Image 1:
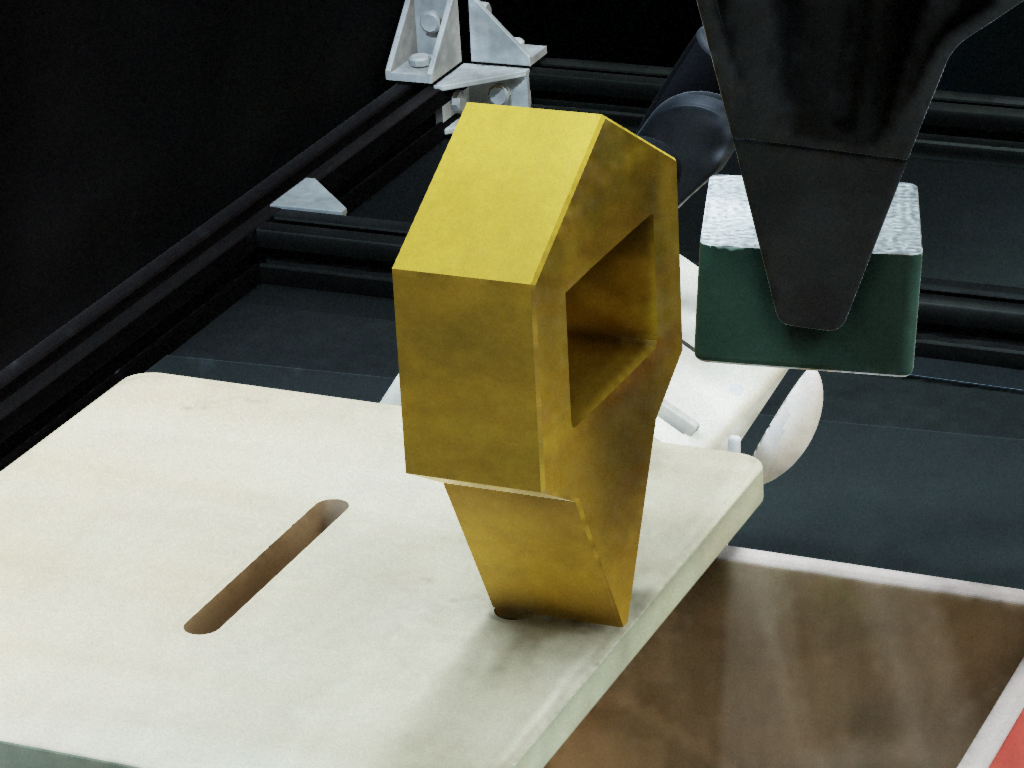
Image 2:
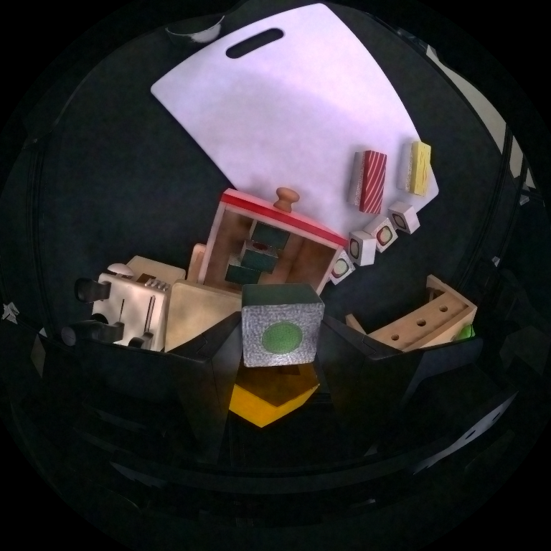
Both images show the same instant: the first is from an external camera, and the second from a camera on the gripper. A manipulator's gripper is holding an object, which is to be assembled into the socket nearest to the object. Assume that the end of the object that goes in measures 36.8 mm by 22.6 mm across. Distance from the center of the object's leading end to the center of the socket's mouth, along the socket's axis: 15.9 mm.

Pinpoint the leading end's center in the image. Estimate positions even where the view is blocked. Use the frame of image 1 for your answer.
(700, 266)

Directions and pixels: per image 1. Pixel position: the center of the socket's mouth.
(613, 319)

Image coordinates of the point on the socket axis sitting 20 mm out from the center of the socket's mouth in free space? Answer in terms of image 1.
(719, 332)

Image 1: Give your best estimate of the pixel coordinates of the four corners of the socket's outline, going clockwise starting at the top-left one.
(565, 290), (653, 211), (657, 346), (571, 432)

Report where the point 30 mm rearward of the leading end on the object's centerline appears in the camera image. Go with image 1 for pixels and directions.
(874, 276)

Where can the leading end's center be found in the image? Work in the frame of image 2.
(276, 352)

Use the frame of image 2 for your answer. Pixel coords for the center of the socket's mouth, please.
(268, 357)

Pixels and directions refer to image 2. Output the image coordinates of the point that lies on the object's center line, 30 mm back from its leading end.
(279, 305)

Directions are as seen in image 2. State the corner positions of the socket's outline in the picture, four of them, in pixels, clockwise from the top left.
(237, 337), (292, 347), (300, 376), (237, 367)

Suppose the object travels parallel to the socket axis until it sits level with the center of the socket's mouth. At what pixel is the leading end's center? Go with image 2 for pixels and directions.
(267, 369)

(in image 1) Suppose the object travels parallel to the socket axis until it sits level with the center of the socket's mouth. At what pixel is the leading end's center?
(615, 257)

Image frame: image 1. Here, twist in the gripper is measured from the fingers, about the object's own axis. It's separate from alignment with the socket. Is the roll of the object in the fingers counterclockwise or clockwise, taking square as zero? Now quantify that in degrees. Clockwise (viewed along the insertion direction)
counterclockwise, 5.5°

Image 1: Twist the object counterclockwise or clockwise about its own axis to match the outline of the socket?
counterclockwise

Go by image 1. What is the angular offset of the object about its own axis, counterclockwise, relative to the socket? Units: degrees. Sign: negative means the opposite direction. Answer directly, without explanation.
-1.5

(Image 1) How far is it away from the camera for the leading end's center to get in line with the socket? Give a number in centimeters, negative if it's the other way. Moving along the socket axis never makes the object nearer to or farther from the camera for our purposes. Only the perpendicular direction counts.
0.24

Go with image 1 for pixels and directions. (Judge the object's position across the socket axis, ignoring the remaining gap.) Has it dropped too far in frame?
No

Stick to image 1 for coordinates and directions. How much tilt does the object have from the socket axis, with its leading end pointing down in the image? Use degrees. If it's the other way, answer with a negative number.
3.3

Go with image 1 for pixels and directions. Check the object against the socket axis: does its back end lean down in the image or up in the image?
up

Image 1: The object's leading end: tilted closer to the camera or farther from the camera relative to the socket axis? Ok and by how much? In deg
closer, 18.8°

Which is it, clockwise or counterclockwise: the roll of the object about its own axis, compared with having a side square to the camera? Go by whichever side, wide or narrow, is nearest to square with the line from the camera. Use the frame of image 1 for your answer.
counterclockwise
